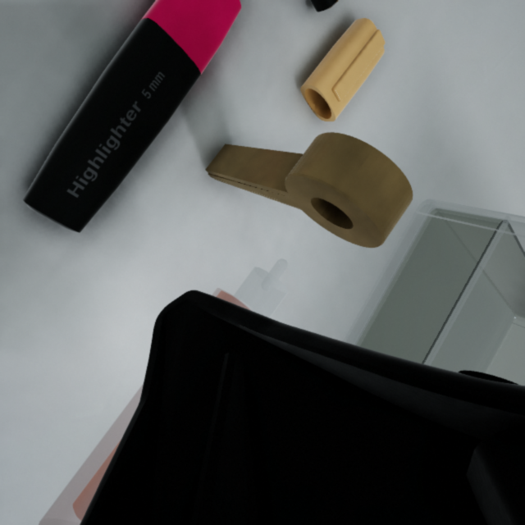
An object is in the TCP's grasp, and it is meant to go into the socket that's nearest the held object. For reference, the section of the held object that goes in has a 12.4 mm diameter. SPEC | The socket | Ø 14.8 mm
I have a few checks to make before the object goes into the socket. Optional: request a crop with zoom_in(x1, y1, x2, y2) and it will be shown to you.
zoom_in(230, 170, 380, 320)
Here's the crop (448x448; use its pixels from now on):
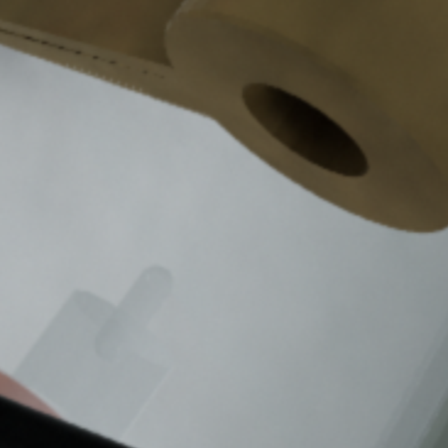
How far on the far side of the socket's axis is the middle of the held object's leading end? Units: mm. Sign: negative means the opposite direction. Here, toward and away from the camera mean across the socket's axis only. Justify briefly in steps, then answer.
Leading end at (166, 269), socket at (303, 131)
Gap along the axis ≈ 18.8 mm
Pushed straight in, it lands at (271, 122)
Its miss has a component of 11.6 px farther from the camera
Scale that way ≈ 3.16 px/mm
Offset = 11.6 / 3.16 = 3.7 mm
Answer: 3.7
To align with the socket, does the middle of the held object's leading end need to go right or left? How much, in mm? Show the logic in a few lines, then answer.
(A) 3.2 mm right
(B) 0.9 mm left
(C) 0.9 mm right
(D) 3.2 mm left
Leading end at (166, 269), socket at (303, 131)
Gap along the axis ≈ 18.8 mm
Pushed straight in, it lands at (271, 122)
Its miss has a component of 31.6 px left
Scale that way ≈ 9.87 px/mm
Offset = 31.6 / 9.87 = 3.2 mm
Answer: A
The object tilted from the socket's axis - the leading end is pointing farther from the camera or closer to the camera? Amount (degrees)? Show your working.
If it were straight, the object would be seen about 81° from end-on
It's seen about 73° from end-on
Its back end leans 81 - 73 = 8° closer to the camera, so its leading end points farther from the camera
Answer: Farther, 8°
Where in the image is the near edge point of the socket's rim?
(320, 110)
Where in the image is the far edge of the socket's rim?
(289, 149)
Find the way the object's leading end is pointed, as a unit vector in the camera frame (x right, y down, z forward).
[0.58, -0.77, 0.26]
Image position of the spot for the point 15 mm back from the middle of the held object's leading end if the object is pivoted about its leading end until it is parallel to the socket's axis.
(79, 390)
